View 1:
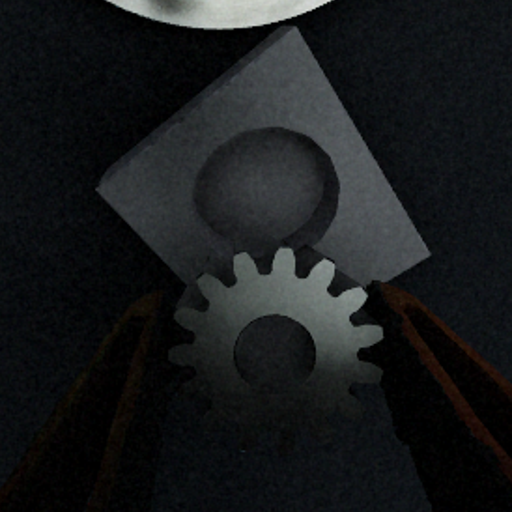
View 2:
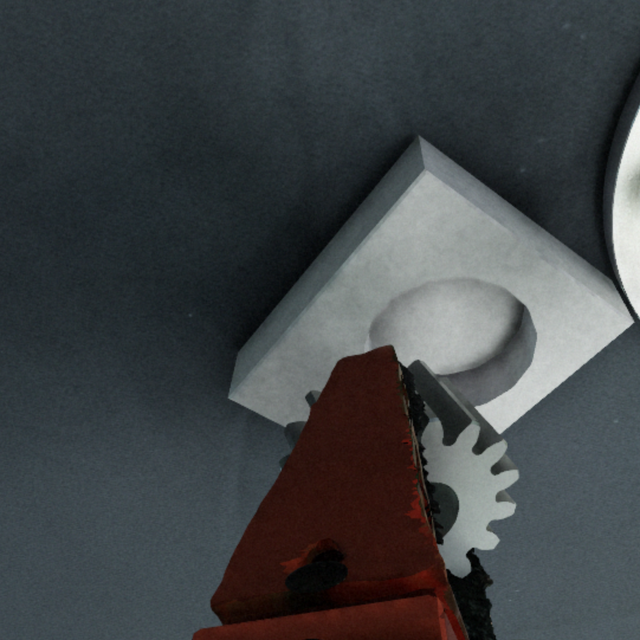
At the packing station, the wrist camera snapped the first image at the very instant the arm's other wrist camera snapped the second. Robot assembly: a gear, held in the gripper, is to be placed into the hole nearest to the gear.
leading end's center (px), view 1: [265, 319]
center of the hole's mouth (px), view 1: [265, 202]
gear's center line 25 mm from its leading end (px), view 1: [274, 353]
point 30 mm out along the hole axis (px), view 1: [285, 249]
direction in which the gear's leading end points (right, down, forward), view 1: [0.05, -0.11, 0.99]
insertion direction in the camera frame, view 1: [-0.04, -0.47, 0.88]
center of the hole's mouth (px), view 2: [450, 349]
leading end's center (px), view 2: [374, 442]
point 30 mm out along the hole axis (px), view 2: [465, 435]
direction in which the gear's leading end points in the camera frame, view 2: [-0.35, -0.39, 0.85]
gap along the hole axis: 30.1 mm
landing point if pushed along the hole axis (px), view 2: [372, 355]
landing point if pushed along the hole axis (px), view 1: [250, 261]
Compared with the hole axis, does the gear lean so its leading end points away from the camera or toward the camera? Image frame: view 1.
away
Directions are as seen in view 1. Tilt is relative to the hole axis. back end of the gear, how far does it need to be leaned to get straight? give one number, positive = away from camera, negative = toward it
+22°
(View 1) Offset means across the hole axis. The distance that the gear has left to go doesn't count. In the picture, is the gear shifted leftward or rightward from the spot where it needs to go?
It's shifted leftward.
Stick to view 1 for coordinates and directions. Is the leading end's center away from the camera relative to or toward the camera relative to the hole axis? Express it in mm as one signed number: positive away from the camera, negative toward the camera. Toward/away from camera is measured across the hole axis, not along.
+17.4
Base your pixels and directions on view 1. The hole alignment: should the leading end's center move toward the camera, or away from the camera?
toward
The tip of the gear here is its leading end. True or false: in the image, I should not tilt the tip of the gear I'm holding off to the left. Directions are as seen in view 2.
True
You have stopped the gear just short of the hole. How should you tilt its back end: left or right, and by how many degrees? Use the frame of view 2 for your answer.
Left, 20°
